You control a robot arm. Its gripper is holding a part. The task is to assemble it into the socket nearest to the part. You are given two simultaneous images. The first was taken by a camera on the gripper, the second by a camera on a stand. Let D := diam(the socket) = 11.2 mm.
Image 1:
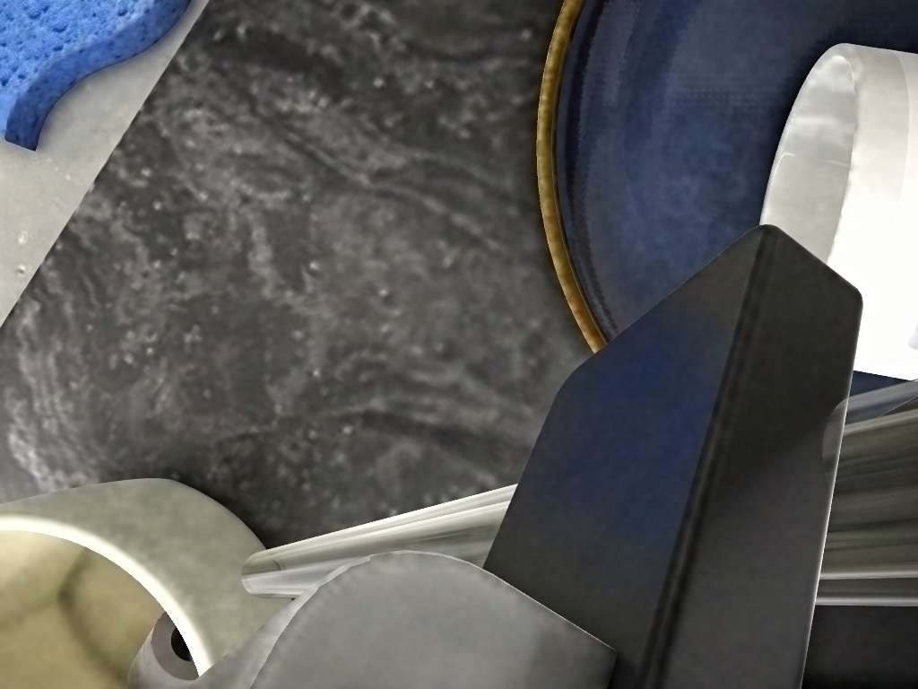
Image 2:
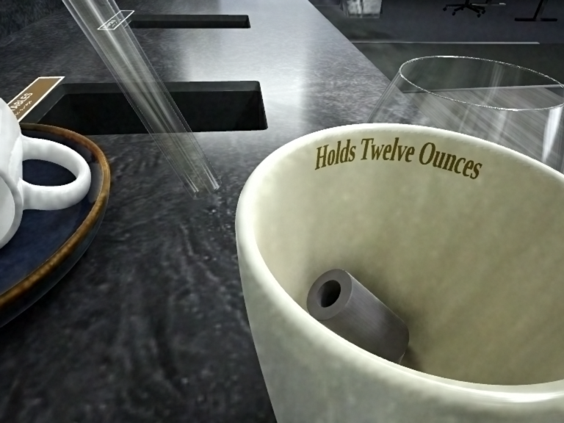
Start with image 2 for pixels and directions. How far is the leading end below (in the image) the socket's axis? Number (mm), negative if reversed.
-2
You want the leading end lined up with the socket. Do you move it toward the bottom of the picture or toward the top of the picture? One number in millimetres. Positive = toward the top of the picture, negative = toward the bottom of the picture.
-2
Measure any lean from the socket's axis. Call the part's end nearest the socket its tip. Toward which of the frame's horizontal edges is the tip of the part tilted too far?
Toward the bottom edge
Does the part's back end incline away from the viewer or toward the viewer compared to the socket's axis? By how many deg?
Toward, 4 degrees
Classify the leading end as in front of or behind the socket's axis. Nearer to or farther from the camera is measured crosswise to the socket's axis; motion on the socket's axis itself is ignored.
Behind
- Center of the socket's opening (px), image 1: [192, 640]
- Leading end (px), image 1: [264, 574]
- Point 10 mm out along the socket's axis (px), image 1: [200, 629]
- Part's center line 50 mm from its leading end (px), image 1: [308, 568]
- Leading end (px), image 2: [207, 190]
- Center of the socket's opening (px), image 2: [328, 293]
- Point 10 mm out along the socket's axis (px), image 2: [311, 280]
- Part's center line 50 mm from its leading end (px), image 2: [101, 20]
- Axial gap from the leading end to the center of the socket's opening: 60 mm
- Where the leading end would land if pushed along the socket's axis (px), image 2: [325, 285]
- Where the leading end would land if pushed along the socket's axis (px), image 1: [206, 648]
